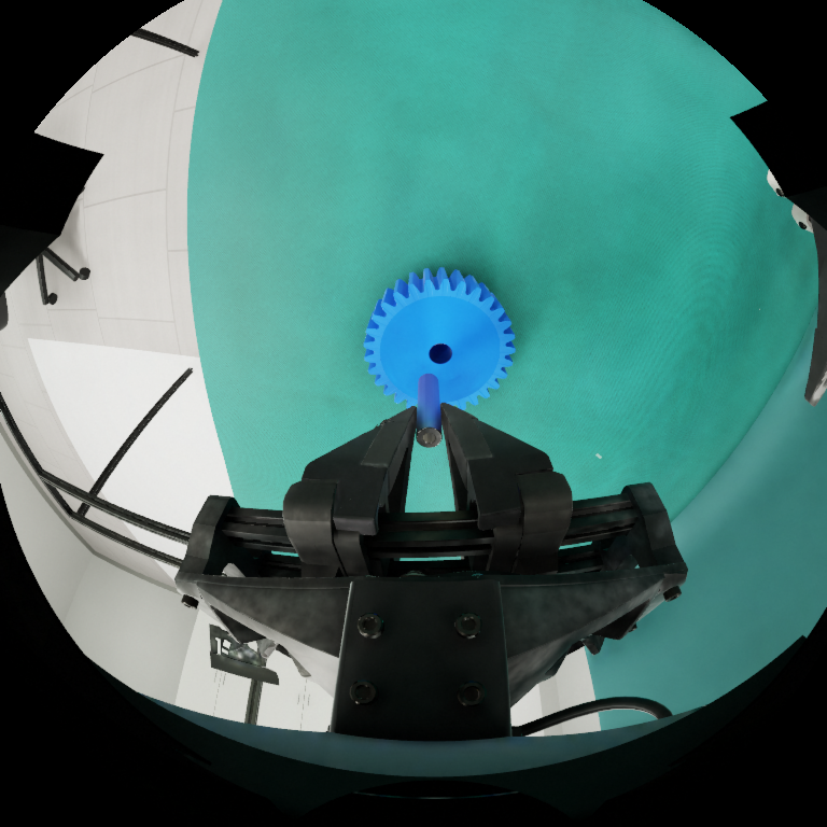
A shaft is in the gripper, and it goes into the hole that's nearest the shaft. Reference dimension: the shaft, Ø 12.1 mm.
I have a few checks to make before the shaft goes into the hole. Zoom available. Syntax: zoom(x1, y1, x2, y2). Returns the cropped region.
zoom(360, 320, 490, 450)
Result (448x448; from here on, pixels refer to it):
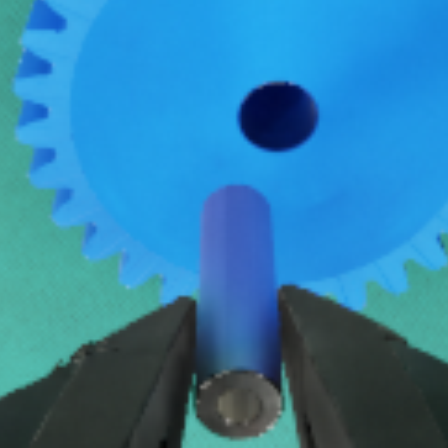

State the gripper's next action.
Tilt the shaft's rear end 4° farther from the camera, pivoting on its leading end. Move the shaft 9 mm right and 8 mm closer to the camera. Then slide it straight in.

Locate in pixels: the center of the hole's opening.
(278, 117)

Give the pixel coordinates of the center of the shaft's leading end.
(236, 214)

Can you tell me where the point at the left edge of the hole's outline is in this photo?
(240, 120)

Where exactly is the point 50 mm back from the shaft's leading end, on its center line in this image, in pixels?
(238, 391)

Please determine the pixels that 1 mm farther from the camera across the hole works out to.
4.8

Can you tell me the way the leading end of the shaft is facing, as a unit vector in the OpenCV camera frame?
[0.03, -0.56, 0.83]

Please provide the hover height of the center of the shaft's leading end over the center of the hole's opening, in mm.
20 mm

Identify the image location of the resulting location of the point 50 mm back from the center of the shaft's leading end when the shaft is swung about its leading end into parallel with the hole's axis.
(246, 411)

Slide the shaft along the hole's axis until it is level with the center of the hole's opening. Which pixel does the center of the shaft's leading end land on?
(233, 157)
